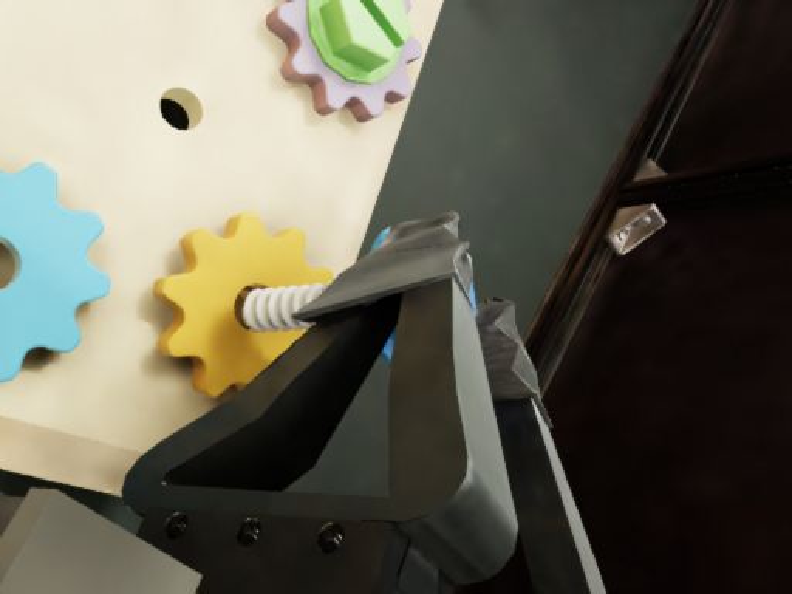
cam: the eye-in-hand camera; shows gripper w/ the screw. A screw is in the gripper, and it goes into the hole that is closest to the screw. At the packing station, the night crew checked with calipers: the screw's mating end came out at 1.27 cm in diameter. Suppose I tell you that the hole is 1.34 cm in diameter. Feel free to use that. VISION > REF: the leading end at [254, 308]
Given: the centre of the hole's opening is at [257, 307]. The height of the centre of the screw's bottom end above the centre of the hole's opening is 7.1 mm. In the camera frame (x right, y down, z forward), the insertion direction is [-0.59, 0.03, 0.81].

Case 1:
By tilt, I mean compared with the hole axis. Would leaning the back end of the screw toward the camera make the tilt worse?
No
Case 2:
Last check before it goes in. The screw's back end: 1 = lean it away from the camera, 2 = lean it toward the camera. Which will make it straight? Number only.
2
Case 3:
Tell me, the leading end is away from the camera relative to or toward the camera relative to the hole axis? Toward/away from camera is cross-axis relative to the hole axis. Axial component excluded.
toward
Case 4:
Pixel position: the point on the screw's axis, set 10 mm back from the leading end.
[283, 306]
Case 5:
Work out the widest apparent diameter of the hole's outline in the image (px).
48
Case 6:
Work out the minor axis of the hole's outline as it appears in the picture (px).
44
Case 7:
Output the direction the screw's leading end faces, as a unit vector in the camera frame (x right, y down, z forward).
[-0.86, 0.07, 0.50]
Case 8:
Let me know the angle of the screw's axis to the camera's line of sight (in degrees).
48
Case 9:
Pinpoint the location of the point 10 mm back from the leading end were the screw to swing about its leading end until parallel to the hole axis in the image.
[270, 308]
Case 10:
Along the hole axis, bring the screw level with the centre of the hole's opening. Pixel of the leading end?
[243, 309]
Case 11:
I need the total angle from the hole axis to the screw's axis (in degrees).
24
